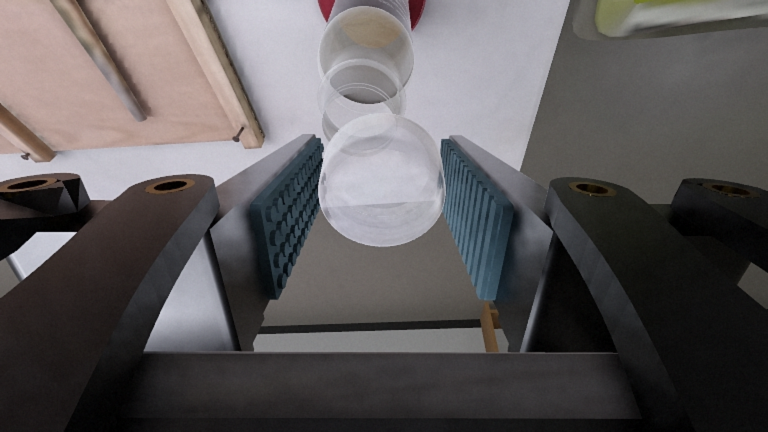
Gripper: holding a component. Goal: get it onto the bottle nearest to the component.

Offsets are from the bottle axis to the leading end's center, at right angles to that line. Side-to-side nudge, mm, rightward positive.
-10.3 mm
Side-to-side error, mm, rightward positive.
10.3 mm
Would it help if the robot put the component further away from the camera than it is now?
Yes
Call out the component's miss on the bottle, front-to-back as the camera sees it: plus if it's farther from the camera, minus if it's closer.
-3.9 mm
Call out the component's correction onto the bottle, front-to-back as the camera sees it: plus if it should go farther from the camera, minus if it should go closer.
+3.9 mm
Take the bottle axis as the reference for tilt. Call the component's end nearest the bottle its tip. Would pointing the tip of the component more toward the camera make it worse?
No
